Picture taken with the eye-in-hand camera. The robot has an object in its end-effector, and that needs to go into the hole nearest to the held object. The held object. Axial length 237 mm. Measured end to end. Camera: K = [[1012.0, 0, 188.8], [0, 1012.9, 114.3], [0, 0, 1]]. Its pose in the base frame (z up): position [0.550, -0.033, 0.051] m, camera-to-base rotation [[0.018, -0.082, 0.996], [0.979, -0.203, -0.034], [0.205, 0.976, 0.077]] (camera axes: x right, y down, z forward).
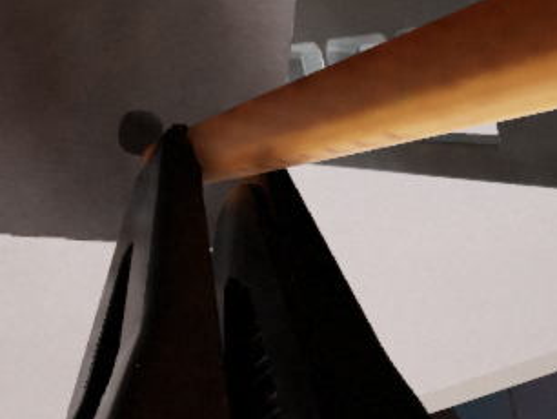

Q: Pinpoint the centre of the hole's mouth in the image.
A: [140, 132]

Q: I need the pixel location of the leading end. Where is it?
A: [162, 167]

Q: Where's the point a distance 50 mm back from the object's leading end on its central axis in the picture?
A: [290, 126]

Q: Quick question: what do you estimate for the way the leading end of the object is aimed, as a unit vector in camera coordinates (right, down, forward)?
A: [-0.28, 0.13, 0.95]

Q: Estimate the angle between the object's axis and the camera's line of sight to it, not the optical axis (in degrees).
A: 15°

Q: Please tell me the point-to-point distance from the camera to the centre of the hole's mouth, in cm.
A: 18.1 cm

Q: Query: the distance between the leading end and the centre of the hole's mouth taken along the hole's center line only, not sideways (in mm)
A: 32.3 mm

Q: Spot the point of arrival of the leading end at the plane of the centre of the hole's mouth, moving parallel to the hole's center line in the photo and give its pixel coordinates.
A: [109, 156]

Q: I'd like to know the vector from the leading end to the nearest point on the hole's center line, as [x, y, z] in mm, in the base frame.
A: [2.2, 6.0, -2.8]

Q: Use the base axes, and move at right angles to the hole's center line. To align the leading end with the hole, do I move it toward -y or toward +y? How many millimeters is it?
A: +y, 6.0 mm

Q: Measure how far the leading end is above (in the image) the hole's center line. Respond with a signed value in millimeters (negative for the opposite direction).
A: -4.1

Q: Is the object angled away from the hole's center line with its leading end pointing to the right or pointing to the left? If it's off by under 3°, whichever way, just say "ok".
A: ok

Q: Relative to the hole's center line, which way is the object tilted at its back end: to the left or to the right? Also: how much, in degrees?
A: left, 2°

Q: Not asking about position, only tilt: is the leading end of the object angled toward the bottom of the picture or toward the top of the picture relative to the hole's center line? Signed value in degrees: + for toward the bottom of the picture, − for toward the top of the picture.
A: 8

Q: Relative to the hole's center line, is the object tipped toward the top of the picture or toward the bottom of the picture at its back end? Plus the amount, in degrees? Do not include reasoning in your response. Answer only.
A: up, 8°
